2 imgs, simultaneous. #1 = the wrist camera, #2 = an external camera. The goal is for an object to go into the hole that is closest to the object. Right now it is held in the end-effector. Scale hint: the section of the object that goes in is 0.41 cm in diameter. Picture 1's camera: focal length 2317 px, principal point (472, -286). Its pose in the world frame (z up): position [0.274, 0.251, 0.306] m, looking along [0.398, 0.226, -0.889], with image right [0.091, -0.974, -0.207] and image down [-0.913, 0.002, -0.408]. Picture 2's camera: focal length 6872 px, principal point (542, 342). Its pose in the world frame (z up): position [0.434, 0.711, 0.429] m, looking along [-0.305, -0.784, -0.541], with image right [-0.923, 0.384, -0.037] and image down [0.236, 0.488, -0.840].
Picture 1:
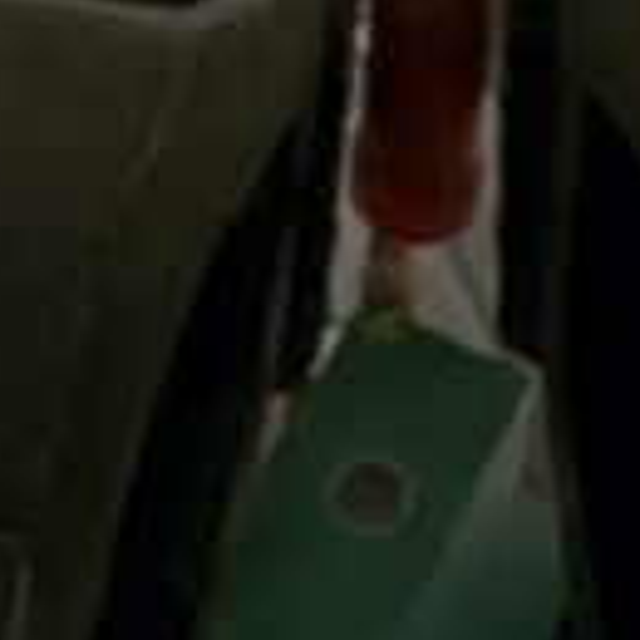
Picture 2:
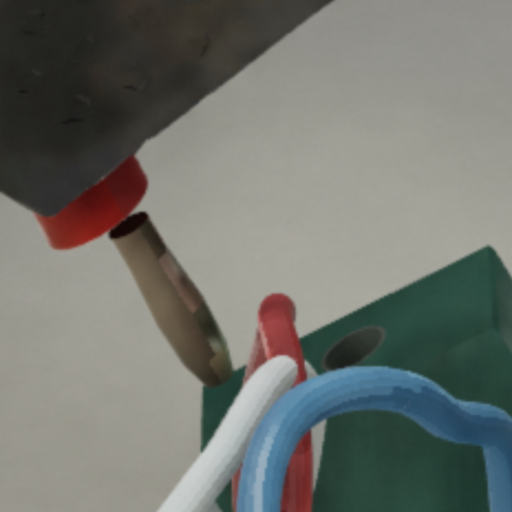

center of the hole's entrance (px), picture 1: (369, 494)
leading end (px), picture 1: (384, 330)
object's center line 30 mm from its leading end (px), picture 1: (406, 90)
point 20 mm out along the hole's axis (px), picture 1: (381, 339)
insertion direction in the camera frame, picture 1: [-0.07, 0.72, 0.70]
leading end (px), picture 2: (219, 378)
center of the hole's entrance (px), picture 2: (353, 348)
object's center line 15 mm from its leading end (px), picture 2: (129, 218)
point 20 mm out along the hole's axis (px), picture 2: (224, 143)
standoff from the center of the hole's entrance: 4.5 mm
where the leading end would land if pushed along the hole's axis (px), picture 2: (248, 424)
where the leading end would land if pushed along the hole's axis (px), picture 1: (381, 363)
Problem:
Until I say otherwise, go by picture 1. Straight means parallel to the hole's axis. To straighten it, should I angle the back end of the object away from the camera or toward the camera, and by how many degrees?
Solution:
Away from the camera, 3 degrees
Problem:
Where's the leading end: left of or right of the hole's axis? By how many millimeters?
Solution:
right, 0.1 mm
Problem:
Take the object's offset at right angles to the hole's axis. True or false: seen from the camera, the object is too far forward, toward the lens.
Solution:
False
